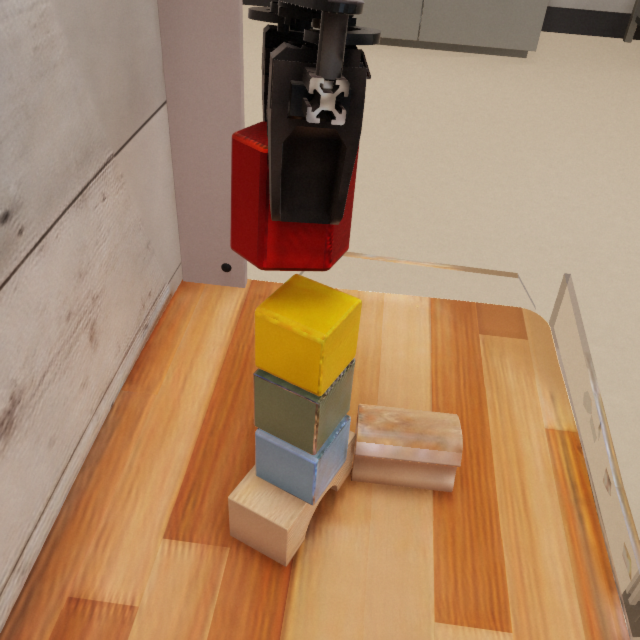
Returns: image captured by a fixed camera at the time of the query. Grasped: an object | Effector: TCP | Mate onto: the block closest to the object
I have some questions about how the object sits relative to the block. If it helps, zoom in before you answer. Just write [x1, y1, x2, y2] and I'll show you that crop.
[110, 170, 380, 440]
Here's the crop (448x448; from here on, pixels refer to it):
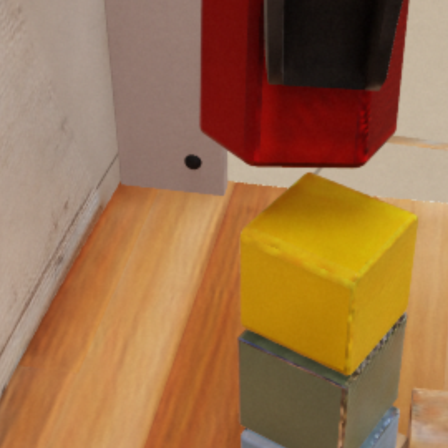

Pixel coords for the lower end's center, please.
(298, 133)

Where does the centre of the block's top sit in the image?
(330, 220)

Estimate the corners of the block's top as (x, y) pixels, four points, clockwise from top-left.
(238, 228), (308, 167), (420, 211), (356, 279)

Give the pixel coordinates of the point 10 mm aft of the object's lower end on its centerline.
(301, 89)

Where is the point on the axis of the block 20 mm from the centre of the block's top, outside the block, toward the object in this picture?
(335, 143)

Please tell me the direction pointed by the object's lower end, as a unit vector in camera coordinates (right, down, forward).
[-0.07, 0.88, 0.47]

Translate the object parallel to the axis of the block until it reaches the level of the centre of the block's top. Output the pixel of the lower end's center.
(296, 196)

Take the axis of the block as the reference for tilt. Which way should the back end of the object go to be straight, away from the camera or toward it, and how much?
Toward the camera, 11 degrees.

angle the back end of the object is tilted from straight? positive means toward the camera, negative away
-11°

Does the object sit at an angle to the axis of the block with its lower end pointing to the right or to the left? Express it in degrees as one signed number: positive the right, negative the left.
-1

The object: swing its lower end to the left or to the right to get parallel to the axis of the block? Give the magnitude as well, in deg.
1 degree right

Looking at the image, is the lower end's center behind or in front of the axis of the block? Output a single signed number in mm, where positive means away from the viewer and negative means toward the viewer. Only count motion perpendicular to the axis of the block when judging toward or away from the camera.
8.2

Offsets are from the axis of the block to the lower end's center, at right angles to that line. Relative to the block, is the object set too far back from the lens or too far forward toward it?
Too far back from the lens, 8.2 mm.
